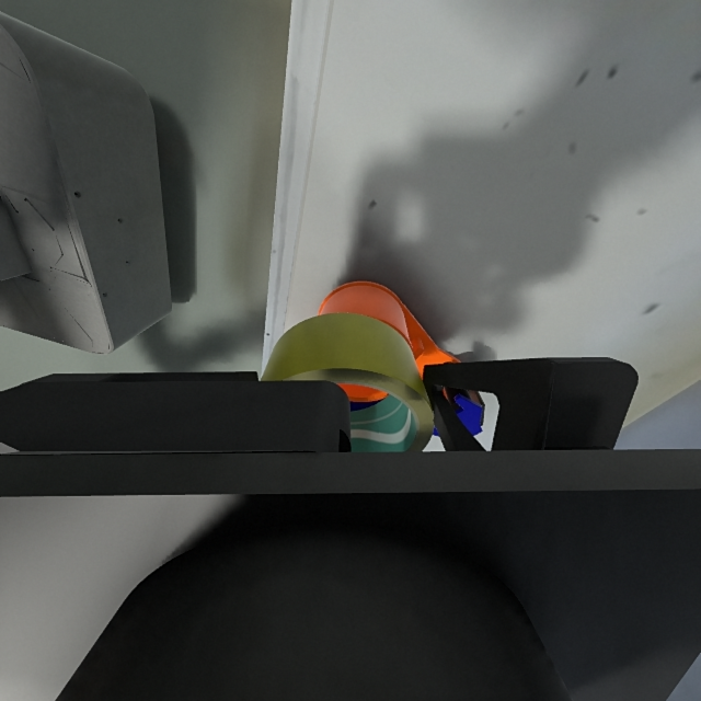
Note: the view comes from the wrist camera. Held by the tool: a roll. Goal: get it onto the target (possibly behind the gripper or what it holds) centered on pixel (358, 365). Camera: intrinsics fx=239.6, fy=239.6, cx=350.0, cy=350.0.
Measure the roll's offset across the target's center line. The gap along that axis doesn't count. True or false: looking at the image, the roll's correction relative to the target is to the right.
True
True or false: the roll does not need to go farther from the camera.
True
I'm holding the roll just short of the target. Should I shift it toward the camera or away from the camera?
I should shift it toward the camera.
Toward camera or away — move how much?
3.8 mm toward the camera.
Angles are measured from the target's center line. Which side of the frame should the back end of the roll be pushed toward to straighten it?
Left
